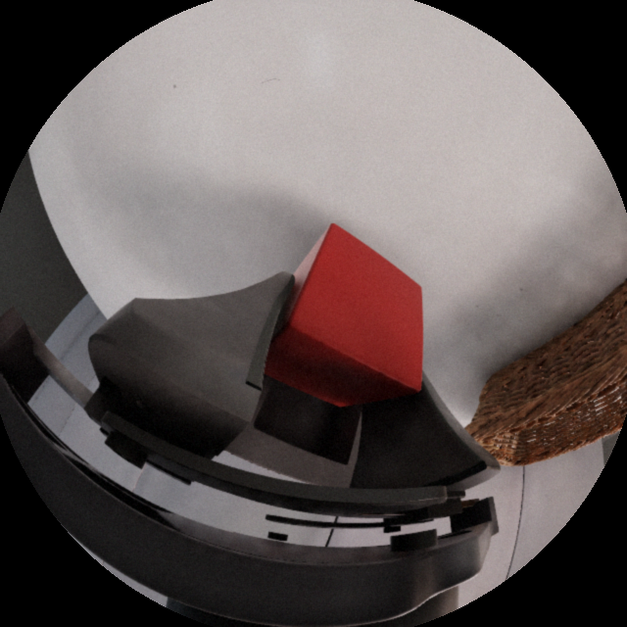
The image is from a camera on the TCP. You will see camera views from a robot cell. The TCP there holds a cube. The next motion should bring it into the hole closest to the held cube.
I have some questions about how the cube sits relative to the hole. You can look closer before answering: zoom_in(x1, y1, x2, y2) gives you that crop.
zoom_in(100, 190, 430, 520)
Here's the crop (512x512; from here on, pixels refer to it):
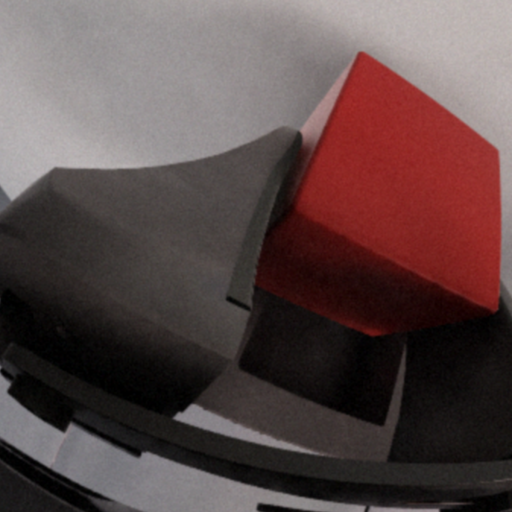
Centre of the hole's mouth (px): [341, 327]
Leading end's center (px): [328, 239]
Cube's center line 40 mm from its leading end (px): [403, 185]
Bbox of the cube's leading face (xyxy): [227, 147, 401, 337]
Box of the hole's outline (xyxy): [235, 224, 415, 427]
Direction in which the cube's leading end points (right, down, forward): [-0.45, 0.42, 0.79]
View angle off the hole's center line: 33°
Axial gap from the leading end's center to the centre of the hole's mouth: 5 mm
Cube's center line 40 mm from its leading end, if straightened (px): [407, 175]
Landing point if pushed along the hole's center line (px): [320, 245]
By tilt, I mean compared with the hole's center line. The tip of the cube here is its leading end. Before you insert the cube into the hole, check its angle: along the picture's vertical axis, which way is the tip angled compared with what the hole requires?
Up
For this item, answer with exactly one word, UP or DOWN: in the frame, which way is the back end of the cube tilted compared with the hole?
DOWN
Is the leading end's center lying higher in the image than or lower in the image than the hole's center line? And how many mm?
Higher, 27 mm
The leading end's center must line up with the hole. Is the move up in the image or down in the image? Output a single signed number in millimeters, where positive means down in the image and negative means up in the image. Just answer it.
27
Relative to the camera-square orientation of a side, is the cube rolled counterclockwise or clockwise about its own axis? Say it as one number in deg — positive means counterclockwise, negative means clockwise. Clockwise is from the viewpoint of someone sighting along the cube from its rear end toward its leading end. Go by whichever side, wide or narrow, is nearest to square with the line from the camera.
32
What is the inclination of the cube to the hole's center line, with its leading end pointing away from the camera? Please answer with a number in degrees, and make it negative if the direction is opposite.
4
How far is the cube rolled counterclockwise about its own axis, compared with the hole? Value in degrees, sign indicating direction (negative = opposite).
4
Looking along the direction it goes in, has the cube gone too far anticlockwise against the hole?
Yes
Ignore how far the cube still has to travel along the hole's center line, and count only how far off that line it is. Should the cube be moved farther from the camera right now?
No
